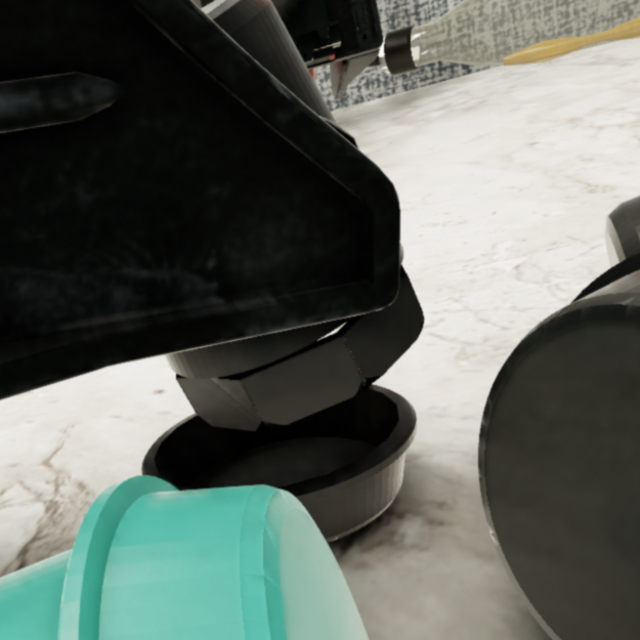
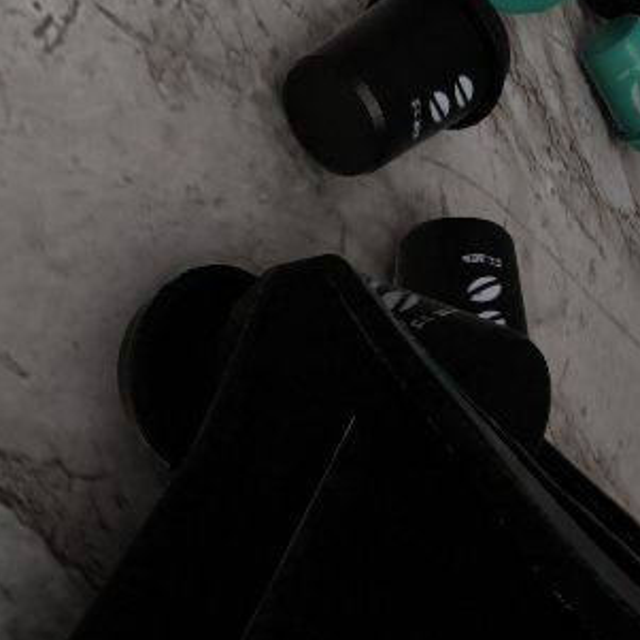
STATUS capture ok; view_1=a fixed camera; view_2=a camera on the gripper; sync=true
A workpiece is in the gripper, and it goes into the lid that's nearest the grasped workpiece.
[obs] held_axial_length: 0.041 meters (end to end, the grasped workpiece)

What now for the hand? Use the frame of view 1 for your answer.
Swing the workpiece's tail end 14° right and 6° to the far side, pivoting on its leading end. Move the workpiece 6 mm left and 1 mm to the far side. Then slide it straight in.
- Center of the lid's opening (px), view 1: (272, 432)
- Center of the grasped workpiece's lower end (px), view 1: (307, 357)
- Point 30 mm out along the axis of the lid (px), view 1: (222, 209)
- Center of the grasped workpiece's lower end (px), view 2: (291, 352)
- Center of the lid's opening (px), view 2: (227, 375)
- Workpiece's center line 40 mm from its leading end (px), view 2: (496, 426)
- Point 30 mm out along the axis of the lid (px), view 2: (371, 382)
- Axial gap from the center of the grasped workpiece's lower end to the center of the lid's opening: 10 mm
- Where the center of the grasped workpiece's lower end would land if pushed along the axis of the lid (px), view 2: (250, 351)
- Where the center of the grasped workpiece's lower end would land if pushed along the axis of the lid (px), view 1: (320, 426)

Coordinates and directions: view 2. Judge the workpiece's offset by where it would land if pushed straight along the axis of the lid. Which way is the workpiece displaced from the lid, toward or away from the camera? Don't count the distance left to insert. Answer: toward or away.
away

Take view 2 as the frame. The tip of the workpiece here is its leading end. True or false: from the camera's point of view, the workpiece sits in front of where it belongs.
False
